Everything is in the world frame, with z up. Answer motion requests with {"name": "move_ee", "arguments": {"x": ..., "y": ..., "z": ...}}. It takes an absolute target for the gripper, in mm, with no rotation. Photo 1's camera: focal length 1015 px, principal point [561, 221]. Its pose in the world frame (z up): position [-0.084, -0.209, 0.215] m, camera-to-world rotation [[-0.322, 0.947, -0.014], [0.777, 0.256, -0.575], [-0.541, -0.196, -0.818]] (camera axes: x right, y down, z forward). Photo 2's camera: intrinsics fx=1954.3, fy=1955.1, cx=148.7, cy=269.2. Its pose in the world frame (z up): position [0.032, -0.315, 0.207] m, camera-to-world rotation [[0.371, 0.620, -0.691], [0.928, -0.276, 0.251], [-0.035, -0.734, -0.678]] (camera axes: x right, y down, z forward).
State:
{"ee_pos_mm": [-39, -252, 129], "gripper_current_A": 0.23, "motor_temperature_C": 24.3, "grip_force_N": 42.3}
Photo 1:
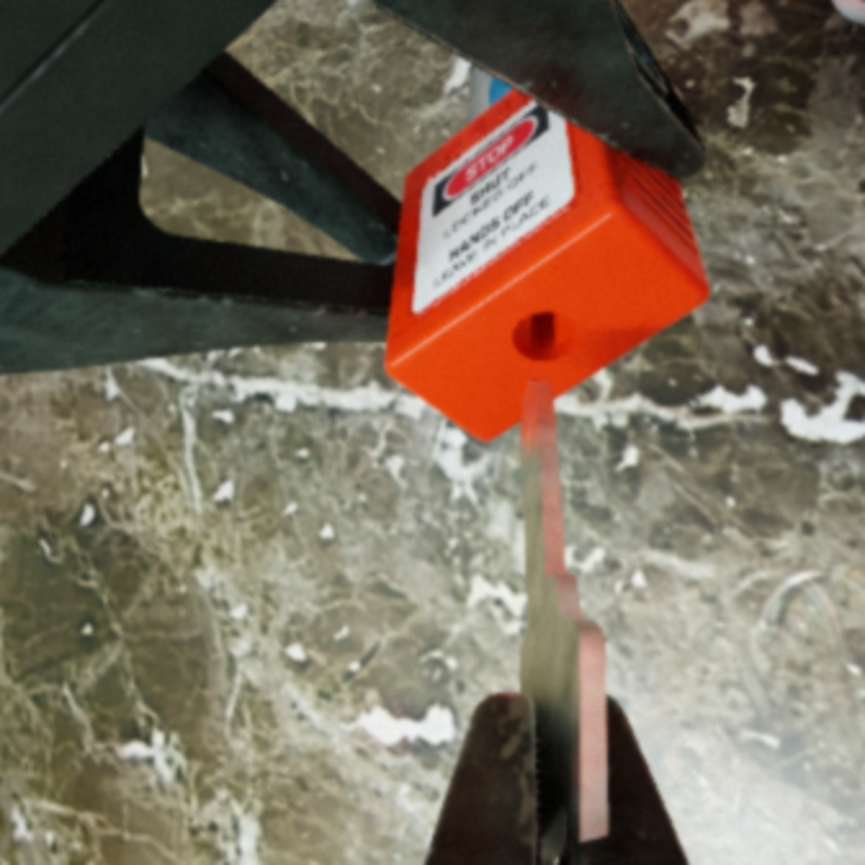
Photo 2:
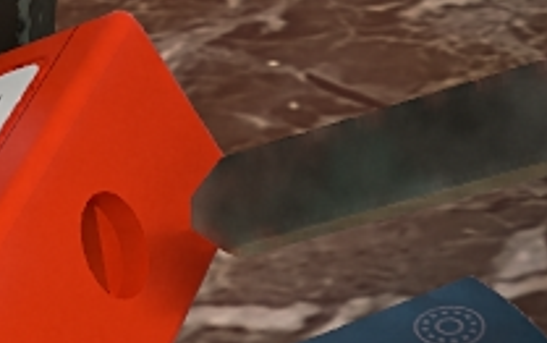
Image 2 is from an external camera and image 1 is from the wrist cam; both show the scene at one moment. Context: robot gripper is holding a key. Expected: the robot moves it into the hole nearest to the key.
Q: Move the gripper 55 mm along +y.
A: {"name": "move_ee", "arguments": {"x": -39, "y": -197, "z": 129}}
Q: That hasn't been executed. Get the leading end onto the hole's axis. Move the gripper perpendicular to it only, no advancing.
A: {"name": "move_ee", "arguments": {"x": -40, "y": -251, "z": 128}}
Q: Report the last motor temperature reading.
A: 24.3 C
